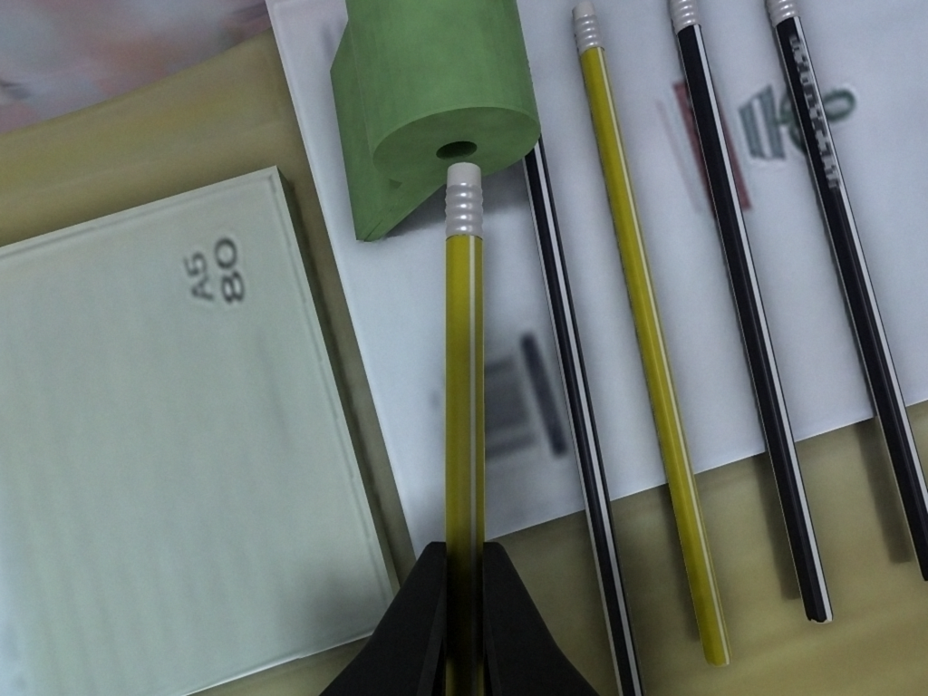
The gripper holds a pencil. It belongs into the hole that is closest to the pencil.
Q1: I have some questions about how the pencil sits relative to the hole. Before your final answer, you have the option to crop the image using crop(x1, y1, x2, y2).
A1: crop(330, 100, 580, 350)
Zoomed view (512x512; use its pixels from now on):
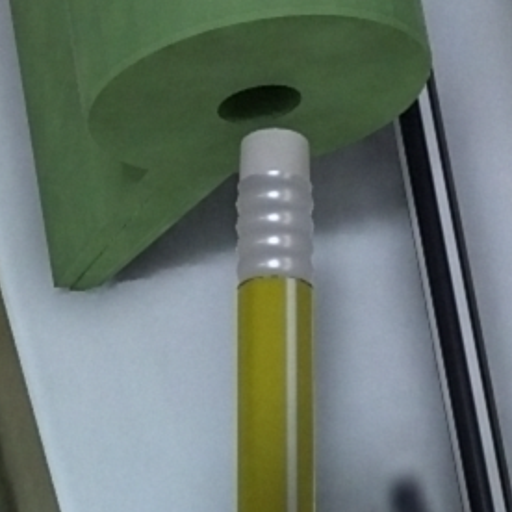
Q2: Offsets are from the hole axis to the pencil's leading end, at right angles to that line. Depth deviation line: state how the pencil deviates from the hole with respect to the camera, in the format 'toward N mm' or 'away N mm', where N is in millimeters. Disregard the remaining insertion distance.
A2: toward 4.2 mm
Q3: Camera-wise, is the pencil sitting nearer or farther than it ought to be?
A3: nearer
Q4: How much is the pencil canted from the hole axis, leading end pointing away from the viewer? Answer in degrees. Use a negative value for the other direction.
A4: +4
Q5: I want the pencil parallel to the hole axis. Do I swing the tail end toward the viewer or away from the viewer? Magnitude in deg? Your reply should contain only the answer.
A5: 4° away
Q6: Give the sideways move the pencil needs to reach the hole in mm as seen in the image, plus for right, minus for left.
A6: -0.9 mm
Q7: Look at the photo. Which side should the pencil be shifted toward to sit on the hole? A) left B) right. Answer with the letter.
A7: A
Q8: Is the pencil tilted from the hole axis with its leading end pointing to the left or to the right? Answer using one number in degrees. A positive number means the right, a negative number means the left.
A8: +9
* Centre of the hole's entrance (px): (259, 104)
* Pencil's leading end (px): (274, 138)
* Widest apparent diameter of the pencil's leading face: 68 px
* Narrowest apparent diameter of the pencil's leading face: 31 px
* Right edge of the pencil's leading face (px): (308, 137)
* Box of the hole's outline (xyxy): [217, 84, 301, 123]
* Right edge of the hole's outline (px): (301, 96)
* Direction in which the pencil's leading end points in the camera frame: [0.00, -0.99, 0.17]
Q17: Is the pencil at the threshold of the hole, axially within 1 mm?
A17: No
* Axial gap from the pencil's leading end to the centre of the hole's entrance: 5.5 mm
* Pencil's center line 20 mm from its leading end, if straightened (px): (310, 337)
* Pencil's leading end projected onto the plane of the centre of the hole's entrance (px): (265, 84)
